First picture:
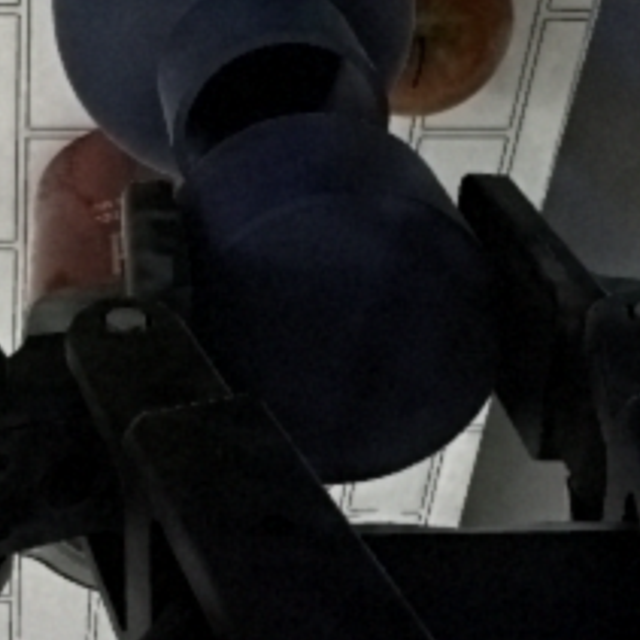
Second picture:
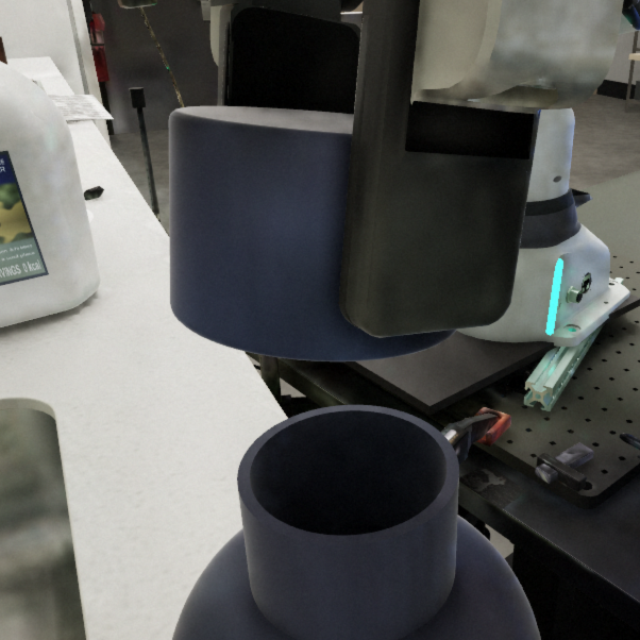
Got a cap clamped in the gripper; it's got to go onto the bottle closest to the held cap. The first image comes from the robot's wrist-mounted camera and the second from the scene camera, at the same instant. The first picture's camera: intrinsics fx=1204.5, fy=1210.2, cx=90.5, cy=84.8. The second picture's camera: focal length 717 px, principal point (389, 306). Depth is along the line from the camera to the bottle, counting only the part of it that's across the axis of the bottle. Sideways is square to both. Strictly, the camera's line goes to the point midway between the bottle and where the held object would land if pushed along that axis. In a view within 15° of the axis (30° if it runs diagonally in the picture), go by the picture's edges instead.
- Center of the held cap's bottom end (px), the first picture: (305, 246)
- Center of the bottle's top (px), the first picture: (281, 130)
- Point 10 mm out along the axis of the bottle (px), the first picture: (294, 162)
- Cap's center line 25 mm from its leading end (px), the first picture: (338, 337)
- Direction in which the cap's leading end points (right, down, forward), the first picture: [0.00, -0.33, 0.94]
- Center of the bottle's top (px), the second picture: (348, 465)
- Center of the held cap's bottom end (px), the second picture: (318, 309)
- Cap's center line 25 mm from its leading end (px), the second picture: (328, 138)
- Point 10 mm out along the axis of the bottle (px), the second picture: (346, 414)
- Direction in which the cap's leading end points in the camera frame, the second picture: [-0.09, 0.95, 0.31]
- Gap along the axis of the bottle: 28.4 mm
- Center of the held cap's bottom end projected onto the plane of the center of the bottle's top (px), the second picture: (327, 463)
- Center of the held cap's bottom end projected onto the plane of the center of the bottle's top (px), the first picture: (267, 146)

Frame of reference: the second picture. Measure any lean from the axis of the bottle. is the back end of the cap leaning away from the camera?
yes

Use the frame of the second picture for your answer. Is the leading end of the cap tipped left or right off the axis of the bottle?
Left

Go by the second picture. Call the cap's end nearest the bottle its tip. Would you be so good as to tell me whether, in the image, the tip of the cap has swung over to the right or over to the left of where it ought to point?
It has swung 6° over to the left.

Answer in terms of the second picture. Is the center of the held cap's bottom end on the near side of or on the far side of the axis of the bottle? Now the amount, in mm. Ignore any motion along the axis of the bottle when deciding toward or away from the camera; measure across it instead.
Far side, 0.8 mm

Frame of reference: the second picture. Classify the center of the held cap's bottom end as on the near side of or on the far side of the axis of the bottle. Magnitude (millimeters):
Far side, 0.8 mm

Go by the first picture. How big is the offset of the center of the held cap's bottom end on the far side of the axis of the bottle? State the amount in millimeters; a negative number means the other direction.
1.8
